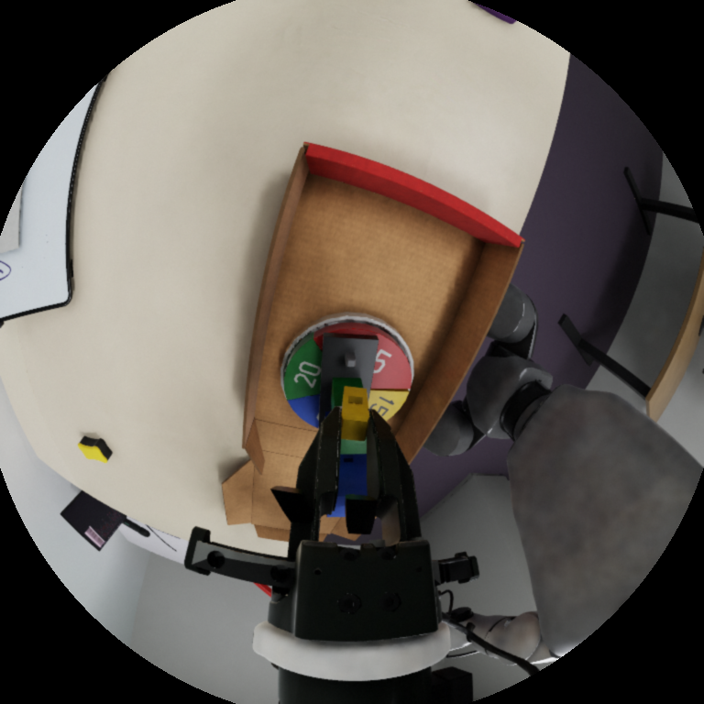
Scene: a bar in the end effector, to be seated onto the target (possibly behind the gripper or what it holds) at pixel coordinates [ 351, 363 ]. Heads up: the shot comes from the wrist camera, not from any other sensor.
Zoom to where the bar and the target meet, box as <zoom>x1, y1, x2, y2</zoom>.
<zoom>300, 340, 420, 460</zoom>
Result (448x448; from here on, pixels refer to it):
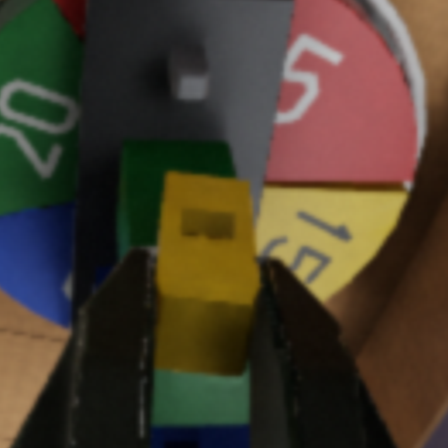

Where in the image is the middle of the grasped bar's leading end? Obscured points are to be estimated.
[202, 213]

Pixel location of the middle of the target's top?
[192, 88]

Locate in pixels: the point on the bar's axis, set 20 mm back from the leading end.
[202, 270]

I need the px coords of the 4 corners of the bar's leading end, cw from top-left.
[166, 170], [249, 180], [238, 253], [157, 244]

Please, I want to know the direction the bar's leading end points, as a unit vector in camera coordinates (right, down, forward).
[0.01, -0.26, 0.96]

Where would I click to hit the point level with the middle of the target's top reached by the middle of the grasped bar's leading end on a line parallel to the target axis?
[189, 136]

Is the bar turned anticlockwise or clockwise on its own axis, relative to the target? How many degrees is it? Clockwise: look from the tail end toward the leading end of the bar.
1.6° clockwise

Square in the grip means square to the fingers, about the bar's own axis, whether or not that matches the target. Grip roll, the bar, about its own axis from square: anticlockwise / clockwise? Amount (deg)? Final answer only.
1.2° clockwise

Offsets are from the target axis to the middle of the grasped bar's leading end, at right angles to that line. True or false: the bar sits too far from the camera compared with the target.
True

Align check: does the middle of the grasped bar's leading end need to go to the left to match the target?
No

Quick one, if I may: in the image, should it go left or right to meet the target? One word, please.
right

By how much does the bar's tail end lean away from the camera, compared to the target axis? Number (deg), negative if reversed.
-12.8

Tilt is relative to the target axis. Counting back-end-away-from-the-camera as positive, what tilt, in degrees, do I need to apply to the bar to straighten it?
12.8 degrees

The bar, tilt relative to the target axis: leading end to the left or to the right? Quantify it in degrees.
4.3° right

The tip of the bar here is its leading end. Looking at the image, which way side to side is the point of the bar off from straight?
Right

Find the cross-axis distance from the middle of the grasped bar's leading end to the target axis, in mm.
10.4
